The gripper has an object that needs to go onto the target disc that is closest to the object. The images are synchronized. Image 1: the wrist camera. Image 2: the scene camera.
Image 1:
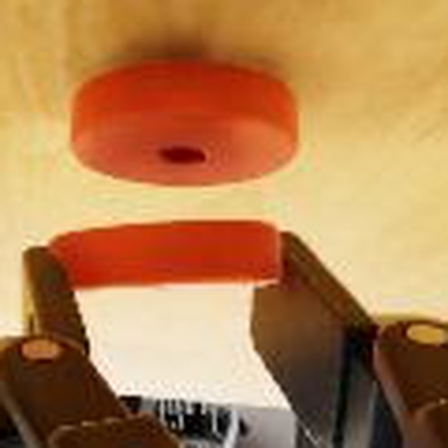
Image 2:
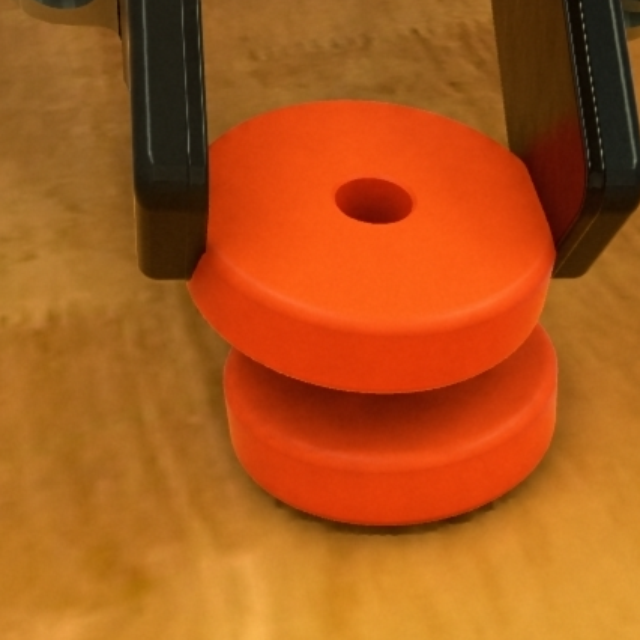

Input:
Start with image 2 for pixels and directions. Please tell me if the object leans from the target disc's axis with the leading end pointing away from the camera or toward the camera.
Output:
away

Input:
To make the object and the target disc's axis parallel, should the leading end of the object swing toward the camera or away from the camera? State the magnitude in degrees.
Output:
toward, 7.9 degrees

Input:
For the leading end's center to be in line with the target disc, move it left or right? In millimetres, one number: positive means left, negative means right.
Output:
-2.2

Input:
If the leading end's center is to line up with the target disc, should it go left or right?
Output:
right

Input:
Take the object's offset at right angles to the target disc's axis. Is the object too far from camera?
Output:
No

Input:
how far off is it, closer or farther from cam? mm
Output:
closer, 3.0 mm

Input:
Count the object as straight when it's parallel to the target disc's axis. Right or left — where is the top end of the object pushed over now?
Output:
It is pushed over to the right.

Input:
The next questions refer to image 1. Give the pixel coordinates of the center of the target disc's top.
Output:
(181, 156)

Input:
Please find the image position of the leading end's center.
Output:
(160, 231)

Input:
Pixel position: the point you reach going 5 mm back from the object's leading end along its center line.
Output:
(162, 261)

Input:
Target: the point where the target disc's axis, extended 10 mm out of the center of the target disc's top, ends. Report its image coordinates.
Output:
(179, 213)

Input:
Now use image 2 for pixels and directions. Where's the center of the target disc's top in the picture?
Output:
(389, 354)

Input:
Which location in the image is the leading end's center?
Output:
(364, 273)

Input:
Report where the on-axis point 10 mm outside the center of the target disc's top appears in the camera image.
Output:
(385, 277)

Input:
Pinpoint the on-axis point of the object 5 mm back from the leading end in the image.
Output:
(369, 234)

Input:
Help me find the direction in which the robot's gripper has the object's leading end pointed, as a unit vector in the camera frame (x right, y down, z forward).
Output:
[-0.11, 0.70, 0.71]

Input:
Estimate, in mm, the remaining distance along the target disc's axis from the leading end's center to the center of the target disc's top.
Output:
12.5 mm

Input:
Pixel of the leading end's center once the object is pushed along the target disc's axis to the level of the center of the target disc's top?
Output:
(371, 371)

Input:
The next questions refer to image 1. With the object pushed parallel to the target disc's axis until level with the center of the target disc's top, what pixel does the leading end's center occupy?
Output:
(162, 159)

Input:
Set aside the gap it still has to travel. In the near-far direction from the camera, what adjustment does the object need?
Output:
Move it nearer the camera.

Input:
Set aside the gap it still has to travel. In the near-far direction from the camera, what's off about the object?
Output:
It's too far from the camera.

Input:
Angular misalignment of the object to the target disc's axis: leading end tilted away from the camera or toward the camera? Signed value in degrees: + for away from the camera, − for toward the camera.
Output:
-10.1
